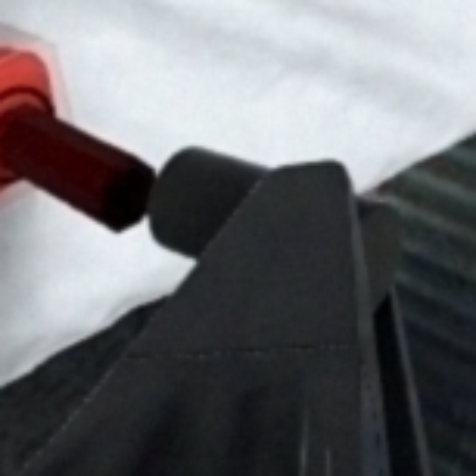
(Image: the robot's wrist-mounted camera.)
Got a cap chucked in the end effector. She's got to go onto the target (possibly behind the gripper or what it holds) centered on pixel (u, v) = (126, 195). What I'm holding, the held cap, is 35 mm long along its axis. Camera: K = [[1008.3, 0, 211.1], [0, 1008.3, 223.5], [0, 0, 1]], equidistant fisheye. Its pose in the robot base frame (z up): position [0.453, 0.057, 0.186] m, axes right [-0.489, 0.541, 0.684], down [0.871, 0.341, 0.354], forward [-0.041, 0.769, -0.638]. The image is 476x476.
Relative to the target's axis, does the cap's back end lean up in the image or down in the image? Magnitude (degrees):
up, 6°

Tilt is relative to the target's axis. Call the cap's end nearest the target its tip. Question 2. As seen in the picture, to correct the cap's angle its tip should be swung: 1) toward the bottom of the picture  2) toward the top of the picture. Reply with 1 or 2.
2

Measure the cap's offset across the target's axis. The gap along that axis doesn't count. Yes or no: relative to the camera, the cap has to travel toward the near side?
Yes

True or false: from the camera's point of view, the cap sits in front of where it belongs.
False

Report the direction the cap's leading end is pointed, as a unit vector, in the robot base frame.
[0.11, -0.05, -0.99]

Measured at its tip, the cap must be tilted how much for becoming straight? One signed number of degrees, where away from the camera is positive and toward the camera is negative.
+3°

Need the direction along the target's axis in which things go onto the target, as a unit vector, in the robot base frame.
[0.00, 0.00, -1.00]

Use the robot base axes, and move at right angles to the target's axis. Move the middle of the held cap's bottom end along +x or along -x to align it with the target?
+x

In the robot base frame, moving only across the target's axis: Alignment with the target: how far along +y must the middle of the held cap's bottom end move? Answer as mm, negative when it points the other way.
-5

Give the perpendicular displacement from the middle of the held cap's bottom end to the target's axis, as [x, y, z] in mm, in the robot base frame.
[3.9, -4.8, 0.0]

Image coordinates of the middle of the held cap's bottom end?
(183, 198)

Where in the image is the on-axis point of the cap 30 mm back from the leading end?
(345, 253)

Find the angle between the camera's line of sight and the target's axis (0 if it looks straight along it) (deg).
45°

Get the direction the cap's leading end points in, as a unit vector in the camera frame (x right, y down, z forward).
[-0.76, -0.27, 0.59]

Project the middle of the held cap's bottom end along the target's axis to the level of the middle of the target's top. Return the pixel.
(157, 184)

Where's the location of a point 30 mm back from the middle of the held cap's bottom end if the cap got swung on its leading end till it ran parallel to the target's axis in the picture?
(330, 272)

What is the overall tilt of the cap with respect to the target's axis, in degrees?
7°
